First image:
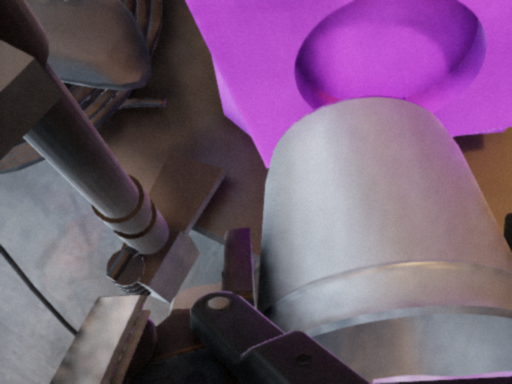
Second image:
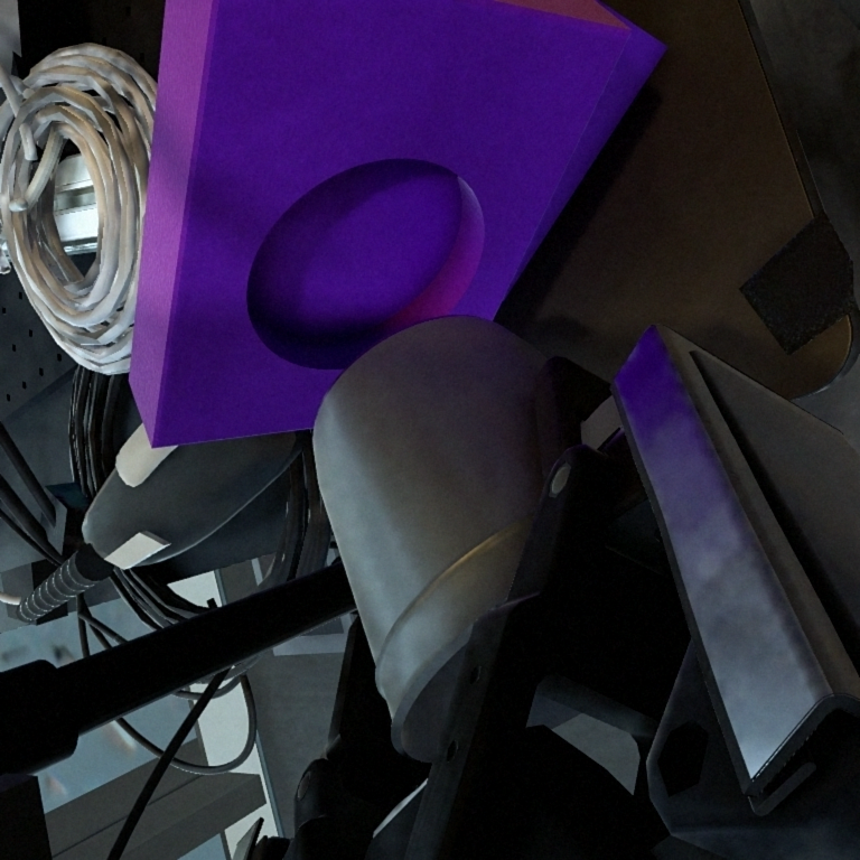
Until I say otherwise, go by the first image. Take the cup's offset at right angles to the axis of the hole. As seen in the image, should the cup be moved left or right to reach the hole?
Right

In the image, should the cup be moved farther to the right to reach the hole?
Yes

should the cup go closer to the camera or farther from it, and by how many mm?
closer to the camera, 3.2 mm

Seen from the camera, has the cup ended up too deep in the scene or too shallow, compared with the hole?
Too deep

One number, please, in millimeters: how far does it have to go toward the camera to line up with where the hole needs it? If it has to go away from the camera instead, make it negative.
+3.2 mm

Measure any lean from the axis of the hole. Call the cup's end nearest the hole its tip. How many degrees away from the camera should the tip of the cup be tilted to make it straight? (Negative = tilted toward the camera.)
-2°

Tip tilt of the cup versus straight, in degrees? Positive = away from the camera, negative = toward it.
+2°

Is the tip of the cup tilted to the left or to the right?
The tip is tilted to the left.
